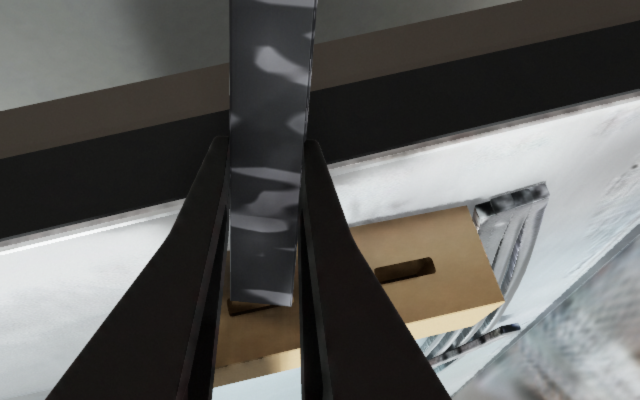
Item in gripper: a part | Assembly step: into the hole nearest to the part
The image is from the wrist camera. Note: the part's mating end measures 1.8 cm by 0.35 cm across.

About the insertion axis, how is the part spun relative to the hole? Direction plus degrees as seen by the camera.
CW 20°
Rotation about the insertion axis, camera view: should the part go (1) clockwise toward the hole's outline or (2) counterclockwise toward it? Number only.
2
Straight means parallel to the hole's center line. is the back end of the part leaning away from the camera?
yes
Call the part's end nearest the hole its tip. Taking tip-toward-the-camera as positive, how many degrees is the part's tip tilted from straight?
23 degrees
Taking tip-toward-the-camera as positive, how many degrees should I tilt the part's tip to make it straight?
-23 degrees
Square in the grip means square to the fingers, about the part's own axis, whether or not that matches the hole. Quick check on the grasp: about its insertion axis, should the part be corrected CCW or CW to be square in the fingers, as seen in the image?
CCW
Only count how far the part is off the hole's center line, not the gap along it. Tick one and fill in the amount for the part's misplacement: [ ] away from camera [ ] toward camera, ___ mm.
Toward camera, 2.5 mm
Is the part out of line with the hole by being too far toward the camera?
Yes
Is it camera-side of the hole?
Yes.
